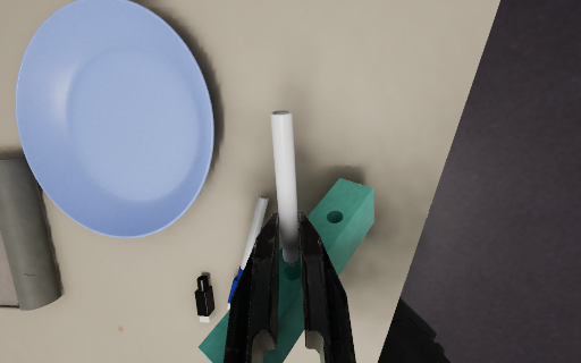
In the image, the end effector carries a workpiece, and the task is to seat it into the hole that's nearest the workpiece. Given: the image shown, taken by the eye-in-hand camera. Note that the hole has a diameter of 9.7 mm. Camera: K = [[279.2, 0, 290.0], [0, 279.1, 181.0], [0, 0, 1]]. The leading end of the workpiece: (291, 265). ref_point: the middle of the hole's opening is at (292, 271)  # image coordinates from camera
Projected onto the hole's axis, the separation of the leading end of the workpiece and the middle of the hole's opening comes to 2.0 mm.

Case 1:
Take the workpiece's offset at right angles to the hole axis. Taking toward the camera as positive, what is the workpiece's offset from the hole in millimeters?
-2.2 mm
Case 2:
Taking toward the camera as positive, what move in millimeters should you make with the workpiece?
2.2 mm
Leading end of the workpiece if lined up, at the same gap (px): (292, 269)
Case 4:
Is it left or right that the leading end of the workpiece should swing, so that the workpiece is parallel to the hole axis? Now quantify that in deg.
Right, 12°
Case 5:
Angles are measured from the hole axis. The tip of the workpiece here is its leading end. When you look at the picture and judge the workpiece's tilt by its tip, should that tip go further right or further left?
The tip should go further right.
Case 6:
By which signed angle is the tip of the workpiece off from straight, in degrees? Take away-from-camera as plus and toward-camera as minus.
-11°
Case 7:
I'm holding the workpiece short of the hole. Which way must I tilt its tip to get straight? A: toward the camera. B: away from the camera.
B
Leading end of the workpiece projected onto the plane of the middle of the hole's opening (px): (292, 268)
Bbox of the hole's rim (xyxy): [283, 263, 302, 280]
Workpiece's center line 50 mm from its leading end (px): (285, 178)
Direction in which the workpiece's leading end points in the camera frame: [0.05, 0.89, 0.45]
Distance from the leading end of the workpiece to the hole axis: 2.2 mm
